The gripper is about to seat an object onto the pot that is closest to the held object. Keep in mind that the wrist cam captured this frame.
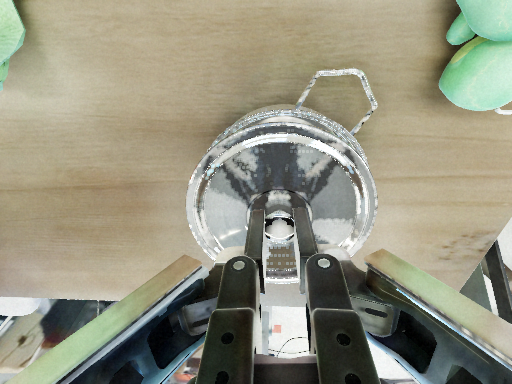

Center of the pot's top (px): [282, 192]
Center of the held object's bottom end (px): [279, 214]
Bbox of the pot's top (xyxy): [198, 109, 370, 250]
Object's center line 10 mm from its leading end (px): [279, 225]
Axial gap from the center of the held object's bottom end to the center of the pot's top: 20 mm
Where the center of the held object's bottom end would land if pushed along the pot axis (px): [278, 192]

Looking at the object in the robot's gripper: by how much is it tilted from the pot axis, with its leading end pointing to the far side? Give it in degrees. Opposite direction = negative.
+7

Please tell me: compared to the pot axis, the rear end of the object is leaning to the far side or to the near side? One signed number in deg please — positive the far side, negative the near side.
-7
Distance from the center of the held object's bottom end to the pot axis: 2 mm
